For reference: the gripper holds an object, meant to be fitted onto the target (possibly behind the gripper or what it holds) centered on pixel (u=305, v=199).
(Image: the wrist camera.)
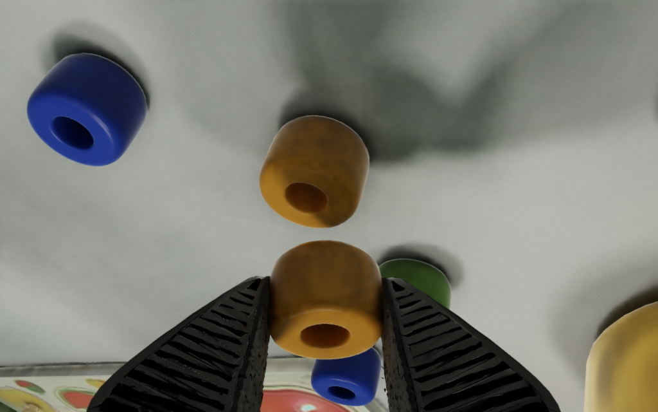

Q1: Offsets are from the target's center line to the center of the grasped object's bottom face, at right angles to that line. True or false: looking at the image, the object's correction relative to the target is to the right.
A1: False
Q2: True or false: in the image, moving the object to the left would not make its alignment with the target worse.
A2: True
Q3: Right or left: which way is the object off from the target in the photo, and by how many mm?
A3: Right, 10.6 mm
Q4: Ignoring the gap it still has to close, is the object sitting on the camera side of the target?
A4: No
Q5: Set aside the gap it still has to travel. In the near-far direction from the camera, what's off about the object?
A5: It's too far from the camera.
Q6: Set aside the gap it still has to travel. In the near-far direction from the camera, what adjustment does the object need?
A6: Move it nearer the camera.
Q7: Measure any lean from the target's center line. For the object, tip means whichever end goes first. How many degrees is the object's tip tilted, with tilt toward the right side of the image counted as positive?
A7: -13°
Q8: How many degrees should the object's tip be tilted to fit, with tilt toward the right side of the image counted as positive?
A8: 13°
